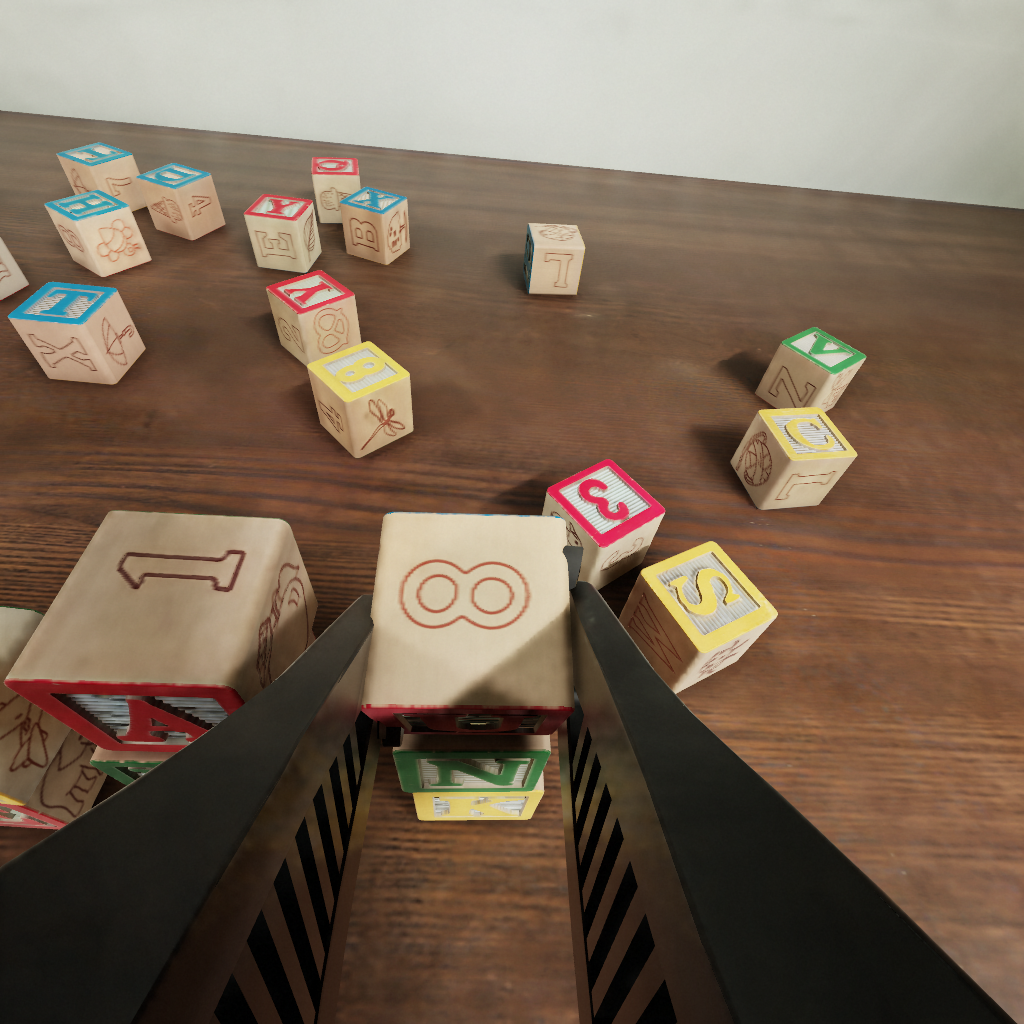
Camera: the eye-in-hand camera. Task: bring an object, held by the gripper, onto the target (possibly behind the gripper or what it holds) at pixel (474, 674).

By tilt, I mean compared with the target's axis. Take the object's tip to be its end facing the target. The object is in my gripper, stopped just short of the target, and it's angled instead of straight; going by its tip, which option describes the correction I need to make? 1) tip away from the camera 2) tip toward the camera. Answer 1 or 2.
2

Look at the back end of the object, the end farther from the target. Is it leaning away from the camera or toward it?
Toward it

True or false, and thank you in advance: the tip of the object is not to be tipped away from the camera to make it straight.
True

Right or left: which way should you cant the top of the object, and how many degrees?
Right, 2 degrees

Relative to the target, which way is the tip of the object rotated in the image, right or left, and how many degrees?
Right, 2 degrees

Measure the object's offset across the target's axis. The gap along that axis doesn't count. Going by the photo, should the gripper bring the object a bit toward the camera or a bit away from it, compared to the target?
A bit toward the camera, 2 mm.

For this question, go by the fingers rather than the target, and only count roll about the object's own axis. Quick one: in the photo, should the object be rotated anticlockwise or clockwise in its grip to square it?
It should be rotated anticlockwise in its grip.

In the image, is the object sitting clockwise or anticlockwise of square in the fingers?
clockwise

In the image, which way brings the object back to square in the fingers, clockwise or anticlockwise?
anticlockwise
